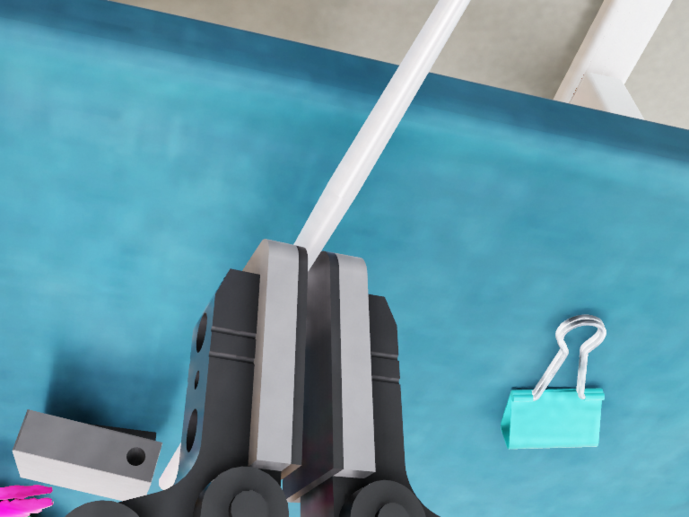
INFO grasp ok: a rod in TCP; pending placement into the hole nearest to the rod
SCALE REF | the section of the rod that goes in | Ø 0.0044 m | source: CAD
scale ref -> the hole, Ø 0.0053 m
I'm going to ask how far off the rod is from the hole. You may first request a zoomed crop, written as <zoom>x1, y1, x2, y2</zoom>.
<zoom>90, 407, 200, 517</zoom>
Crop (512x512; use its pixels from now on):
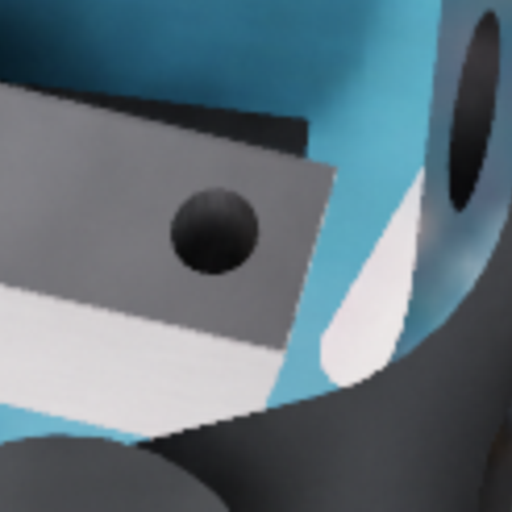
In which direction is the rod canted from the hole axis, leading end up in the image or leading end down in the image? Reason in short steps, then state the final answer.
Leading end at x=356, y=357
10 mm back along its center line: x=400, y=285
If it were straight, that would be at x=373, y=322
The difference has a component of 40.2 px up in the image
At about 18.98 px/mm, that's 40.2 / 18.98 = 2.1 mm
Its tail end leans asin(2.1 / 10) = 12° that way, so its leading end points down in the image
Answer: down
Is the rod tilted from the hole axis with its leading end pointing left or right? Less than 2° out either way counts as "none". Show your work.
Leading end at x=356, y=357
10 mm back along its center line: x=400, y=285
If it were straight, that would be at x=373, y=322
The difference has a component of 23.1 px right
At about 18.94 px/mm, that's 23.1 / 18.94 = 1.2 mm
Its tail end leans asin(1.2 / 10) = 7° that way, so its leading end points left
Answer: left
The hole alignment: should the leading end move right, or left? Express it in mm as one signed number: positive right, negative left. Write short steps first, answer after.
Leading end at x=356, y=357, hole at x=214, y=231
Gap along the axis ≈ 23.2 mm
Pushed straight in, it lands at x=321, y=429
Its miss has a component of 126.6 px right
Scale that way ≈ 16.69 px/mm
Offset = 126.6 / 16.69 = 7.6 mm
Answer: -7.6
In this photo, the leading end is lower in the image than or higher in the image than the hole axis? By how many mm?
lower, 11.5 mm
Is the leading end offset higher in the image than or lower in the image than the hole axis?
lower
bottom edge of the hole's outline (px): x=210, y=275
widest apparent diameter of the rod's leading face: 79 px
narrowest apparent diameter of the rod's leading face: 75 px
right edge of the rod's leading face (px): x=396, y=361
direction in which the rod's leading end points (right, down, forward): [-0.39, 0.59, 0.71]
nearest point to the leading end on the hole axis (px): x=239, y=142
